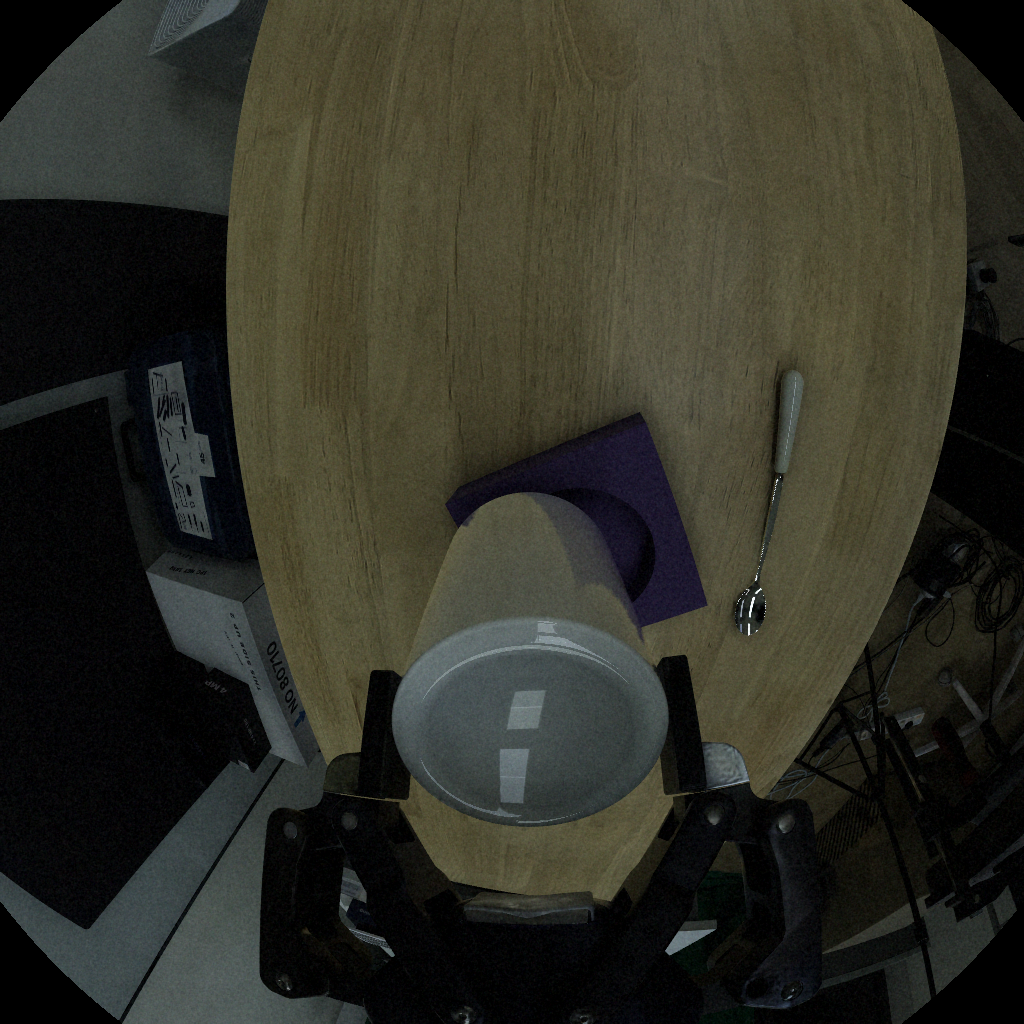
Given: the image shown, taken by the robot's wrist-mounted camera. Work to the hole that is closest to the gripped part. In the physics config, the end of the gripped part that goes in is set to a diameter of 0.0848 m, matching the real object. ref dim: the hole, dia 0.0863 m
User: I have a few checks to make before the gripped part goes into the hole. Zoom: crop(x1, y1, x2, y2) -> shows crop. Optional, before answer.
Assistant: crop(180, 420, 740, 980)
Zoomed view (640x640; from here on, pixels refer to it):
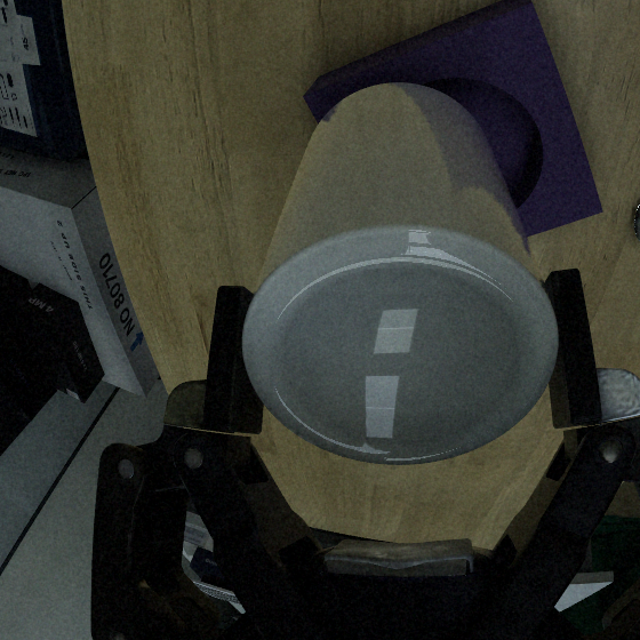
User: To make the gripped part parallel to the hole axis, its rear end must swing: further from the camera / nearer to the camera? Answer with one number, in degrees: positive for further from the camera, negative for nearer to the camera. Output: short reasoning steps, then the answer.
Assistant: If it were straight, the gripped part would be seen about 32° from end-on
It's seen about 19° from end-on
Its rear end leans 32 - 19 = 13° nearer to the camera, so its leading end points further from the camera
So: 13
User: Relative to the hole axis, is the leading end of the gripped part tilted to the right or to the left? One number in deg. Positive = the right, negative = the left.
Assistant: -6
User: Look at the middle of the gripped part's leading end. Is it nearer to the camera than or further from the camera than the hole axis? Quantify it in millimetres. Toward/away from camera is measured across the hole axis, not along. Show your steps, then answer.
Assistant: Leading end at (398, 177), hole at (457, 159)
Gap along the axis ≈ 31.5 mm
Pushed straight in, it lands at (407, 144)
Its miss has a component of 7.5 px nearer to the camera
Scale that way ≈ 1.77 px/mm
Offset = 7.5 / 1.77 = 4.2 mm
So: 4.2 mm nearer
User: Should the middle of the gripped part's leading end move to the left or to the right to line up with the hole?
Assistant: Right
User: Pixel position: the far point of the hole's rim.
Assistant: (444, 228)
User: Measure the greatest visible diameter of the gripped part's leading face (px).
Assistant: 189
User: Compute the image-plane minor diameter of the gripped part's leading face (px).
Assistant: 179
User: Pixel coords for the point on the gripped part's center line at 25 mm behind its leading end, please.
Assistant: (399, 198)
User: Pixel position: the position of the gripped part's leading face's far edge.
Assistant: (388, 262)
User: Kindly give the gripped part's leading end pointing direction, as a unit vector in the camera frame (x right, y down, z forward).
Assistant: [0.03, -0.19, 0.98]
